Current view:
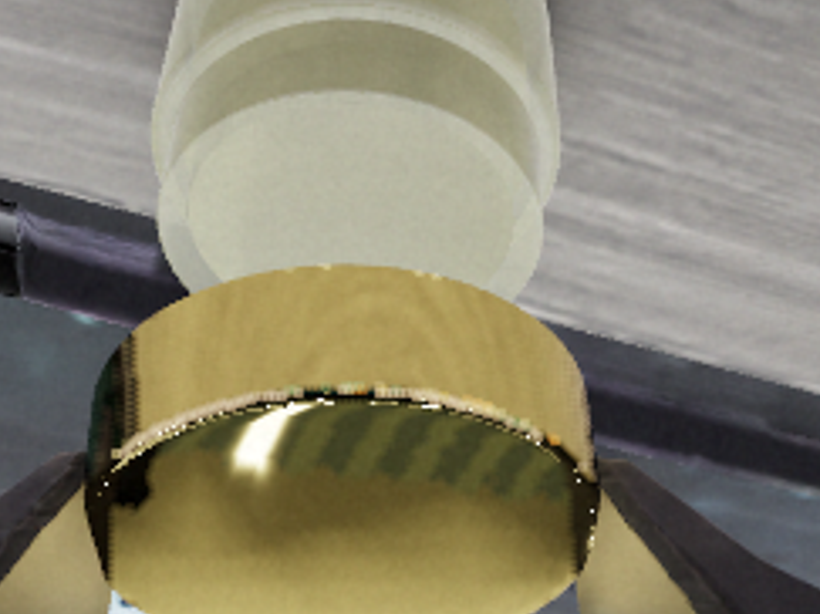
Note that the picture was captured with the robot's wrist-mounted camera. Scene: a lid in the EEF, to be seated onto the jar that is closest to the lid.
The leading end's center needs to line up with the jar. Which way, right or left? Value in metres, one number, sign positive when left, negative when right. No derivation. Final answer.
+0.0004
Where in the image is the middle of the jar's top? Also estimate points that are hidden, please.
(349, 238)
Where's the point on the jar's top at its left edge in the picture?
(155, 225)
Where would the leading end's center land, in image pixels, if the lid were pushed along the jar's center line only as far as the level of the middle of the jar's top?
(351, 249)
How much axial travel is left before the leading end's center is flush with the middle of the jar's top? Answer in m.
0.0273 m
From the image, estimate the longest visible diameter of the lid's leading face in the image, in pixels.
495 px
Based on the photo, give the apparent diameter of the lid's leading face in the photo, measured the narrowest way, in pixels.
288 px
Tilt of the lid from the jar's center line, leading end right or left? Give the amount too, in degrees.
left, 4 deg
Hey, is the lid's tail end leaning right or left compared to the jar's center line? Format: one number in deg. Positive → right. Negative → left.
+4
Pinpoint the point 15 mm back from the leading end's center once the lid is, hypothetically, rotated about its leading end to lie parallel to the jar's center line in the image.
(332, 546)
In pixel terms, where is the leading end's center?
(339, 429)
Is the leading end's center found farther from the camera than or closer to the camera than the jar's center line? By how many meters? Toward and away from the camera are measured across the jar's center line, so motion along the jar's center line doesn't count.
farther, 0.0021 m
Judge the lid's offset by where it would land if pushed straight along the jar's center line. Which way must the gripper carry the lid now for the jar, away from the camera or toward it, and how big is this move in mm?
Toward the camera, 2.1 mm.
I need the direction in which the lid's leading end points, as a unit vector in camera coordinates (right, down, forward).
[-0.01, -0.75, 0.66]
